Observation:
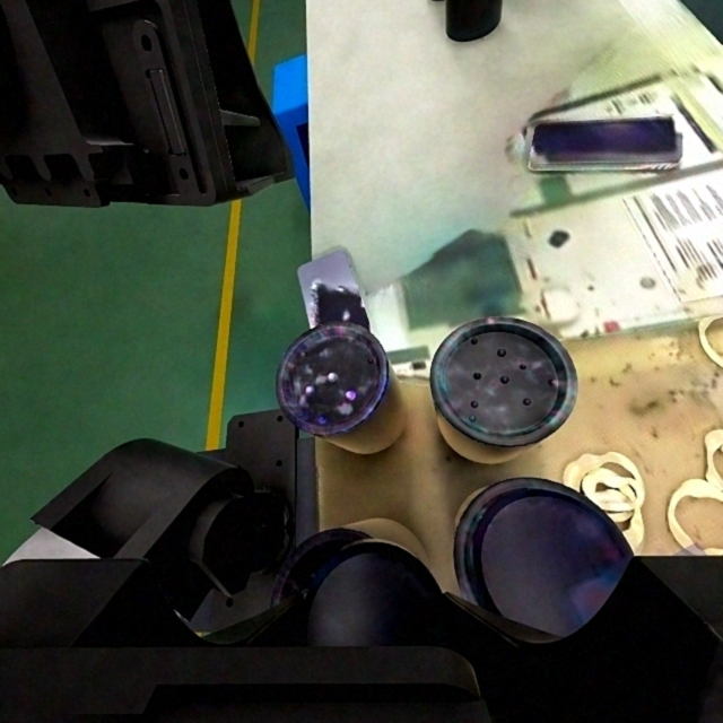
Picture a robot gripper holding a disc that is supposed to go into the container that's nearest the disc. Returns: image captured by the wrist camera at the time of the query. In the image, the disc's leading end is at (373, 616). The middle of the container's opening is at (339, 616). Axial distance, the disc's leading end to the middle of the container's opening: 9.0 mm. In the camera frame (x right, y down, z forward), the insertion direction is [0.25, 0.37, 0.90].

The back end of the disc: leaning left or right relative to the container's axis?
right
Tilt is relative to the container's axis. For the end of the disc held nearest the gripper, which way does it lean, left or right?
right
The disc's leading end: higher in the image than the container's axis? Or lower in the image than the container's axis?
higher
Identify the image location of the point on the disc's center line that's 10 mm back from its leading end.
(374, 623)
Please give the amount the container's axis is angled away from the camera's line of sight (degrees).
23.2
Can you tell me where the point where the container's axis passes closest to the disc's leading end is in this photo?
(332, 623)
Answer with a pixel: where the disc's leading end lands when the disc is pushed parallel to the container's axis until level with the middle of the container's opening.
(378, 609)
